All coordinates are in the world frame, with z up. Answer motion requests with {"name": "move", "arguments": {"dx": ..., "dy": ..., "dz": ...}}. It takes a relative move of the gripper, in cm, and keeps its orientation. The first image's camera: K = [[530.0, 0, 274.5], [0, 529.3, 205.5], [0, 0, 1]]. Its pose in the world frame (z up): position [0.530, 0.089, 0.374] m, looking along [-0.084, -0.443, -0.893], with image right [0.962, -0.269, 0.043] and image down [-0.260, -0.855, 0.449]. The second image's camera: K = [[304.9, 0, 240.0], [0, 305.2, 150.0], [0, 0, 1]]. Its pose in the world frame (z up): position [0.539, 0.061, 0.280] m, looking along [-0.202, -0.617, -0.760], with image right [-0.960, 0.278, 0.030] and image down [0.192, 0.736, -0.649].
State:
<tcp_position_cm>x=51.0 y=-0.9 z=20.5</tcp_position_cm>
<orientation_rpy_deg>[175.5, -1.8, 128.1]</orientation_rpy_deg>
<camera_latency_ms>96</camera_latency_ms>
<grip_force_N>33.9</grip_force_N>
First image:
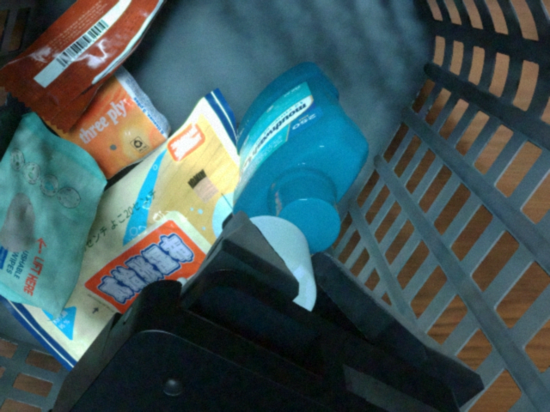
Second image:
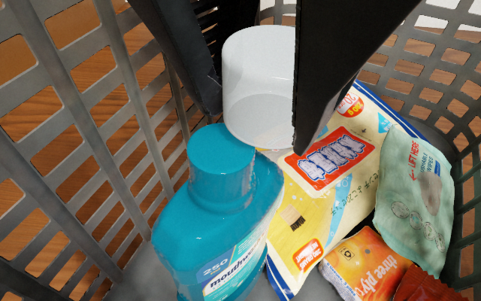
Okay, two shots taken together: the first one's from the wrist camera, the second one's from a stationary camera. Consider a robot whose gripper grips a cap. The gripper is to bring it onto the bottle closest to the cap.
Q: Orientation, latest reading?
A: [175.5, -1.8, 128.1]

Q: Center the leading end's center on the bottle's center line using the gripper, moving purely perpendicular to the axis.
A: {"name": "move", "arguments": {"dx": 1.8, "dy": -0.1, "dz": 0.0}}

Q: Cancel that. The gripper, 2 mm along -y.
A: {"name": "move", "arguments": {"dx": 0.0, "dy": -0.2, "dz": 0.0}}
